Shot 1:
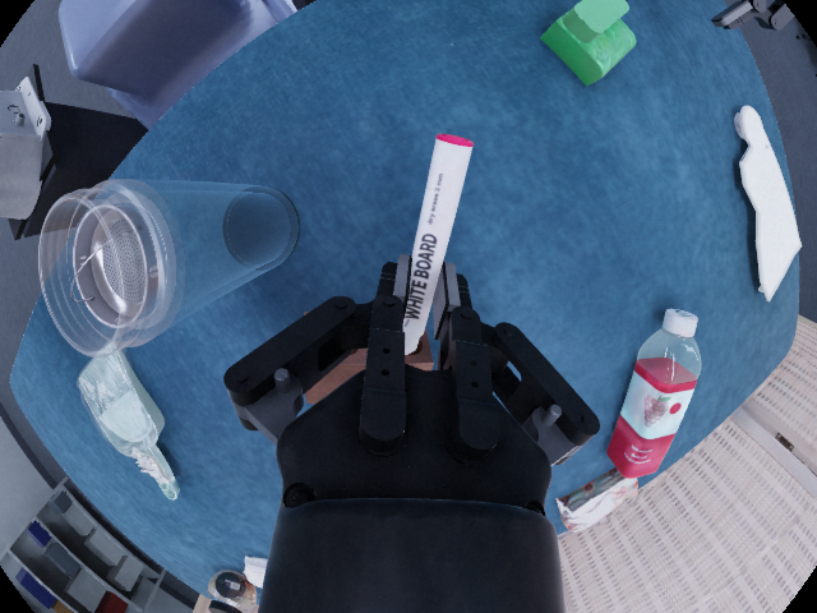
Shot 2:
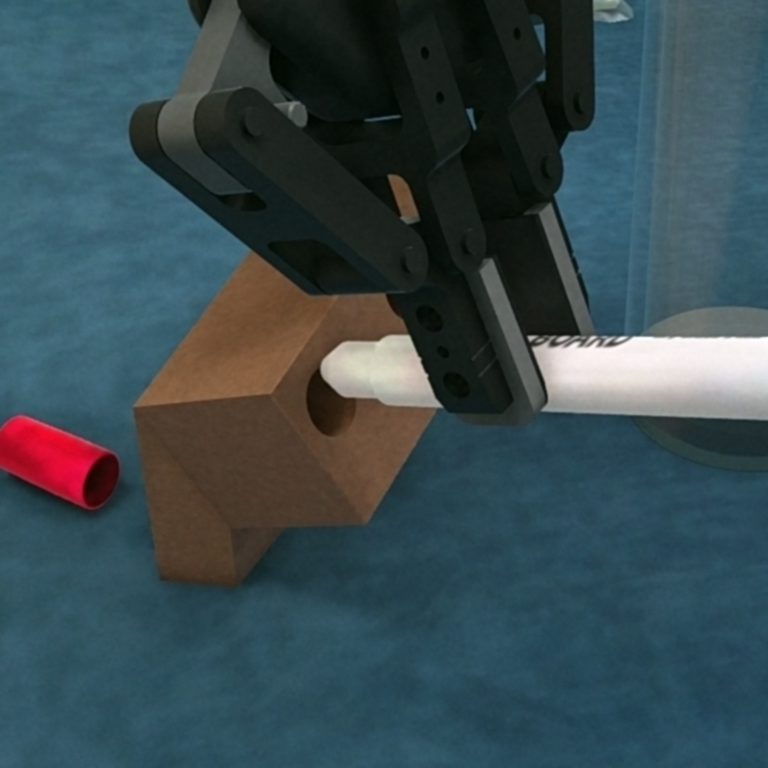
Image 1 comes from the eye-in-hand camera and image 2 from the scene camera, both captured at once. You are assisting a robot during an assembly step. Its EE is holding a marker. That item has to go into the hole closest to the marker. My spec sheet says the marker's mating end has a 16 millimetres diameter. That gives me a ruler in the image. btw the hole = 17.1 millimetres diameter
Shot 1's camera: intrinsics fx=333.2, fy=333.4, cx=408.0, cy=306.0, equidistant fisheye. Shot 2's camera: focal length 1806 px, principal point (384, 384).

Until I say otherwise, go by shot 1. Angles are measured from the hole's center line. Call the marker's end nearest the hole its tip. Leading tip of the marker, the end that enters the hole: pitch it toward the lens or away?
Away
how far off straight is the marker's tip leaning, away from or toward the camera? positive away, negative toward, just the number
-6°
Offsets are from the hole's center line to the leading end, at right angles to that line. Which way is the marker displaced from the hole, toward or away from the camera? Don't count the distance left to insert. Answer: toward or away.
toward
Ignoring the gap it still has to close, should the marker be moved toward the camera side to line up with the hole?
No
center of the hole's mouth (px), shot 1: (409, 344)
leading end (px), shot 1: (405, 351)
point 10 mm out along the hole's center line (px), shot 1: (412, 334)
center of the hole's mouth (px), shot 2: (331, 400)
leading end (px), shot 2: (329, 368)
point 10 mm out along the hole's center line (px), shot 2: (362, 397)
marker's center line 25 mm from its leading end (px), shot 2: (411, 370)
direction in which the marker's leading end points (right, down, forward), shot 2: [-0.77, -0.02, 0.64]
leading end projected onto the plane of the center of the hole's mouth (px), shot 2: (325, 369)
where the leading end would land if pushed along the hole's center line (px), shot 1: (404, 352)
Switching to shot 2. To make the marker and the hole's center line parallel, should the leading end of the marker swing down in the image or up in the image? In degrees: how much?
5° down
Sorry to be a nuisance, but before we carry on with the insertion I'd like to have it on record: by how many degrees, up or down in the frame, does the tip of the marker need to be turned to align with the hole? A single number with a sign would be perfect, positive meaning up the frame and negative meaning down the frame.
-5°
